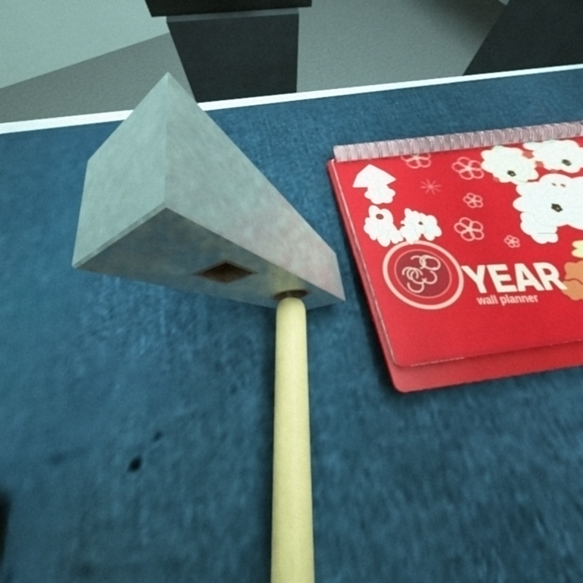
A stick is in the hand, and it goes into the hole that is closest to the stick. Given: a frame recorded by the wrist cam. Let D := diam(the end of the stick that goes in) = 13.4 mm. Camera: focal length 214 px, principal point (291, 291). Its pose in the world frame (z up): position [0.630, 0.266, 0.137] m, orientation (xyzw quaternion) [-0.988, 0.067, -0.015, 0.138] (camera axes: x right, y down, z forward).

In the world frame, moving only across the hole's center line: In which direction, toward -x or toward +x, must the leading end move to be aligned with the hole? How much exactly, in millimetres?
0.0 mm
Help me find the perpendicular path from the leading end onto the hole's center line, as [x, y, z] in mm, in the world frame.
[0.0, 0.0, 5.2]
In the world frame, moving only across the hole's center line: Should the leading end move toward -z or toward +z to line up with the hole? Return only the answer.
+z
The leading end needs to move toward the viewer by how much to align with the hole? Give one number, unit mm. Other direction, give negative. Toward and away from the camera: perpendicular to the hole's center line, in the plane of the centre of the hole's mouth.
5.2
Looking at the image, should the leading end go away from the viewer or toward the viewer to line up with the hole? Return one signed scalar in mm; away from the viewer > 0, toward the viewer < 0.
-5.2
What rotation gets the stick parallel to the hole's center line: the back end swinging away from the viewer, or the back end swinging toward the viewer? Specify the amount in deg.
Toward, 0.2°
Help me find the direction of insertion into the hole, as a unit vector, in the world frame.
[0.00, 1.00, 0.00]
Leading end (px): (290, 298)
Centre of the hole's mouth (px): (290, 295)
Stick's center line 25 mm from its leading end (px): (291, 354)
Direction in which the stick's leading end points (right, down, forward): [-0.01, -0.96, 0.27]
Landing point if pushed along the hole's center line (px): (290, 298)
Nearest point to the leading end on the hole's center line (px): (290, 295)
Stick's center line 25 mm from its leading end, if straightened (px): (298, 353)
